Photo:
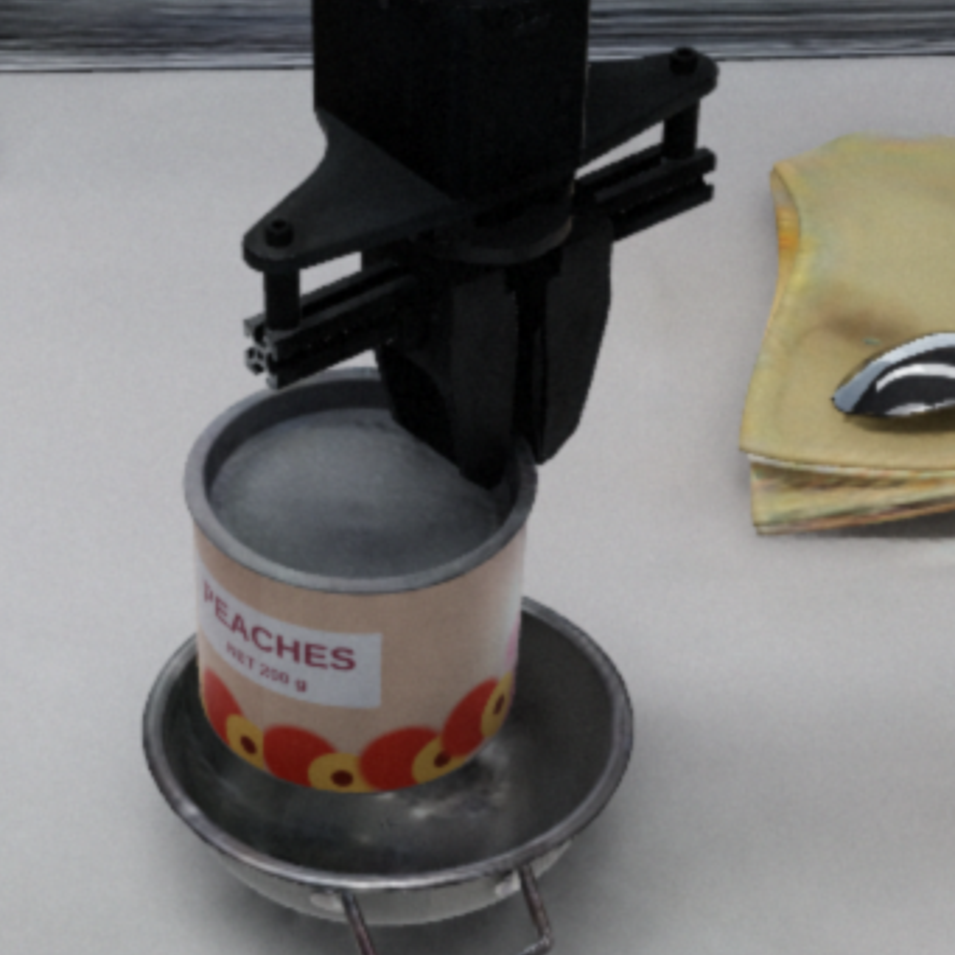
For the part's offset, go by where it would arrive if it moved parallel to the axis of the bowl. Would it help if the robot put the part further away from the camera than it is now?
No
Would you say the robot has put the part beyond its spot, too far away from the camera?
Yes
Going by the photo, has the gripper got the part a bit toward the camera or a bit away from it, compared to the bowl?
A bit away from the camera, 6.9 mm.
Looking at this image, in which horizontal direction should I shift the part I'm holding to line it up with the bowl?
To the right.
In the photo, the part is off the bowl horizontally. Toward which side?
The left side
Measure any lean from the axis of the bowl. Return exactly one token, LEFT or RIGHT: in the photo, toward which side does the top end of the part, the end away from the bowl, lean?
RIGHT
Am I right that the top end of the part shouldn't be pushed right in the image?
Yes
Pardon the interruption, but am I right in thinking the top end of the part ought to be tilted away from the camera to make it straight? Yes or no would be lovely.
Yes
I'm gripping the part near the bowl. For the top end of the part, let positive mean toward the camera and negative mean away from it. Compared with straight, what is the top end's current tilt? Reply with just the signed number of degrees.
4
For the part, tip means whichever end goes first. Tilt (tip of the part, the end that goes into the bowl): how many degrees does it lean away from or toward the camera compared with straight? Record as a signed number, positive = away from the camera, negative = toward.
4°
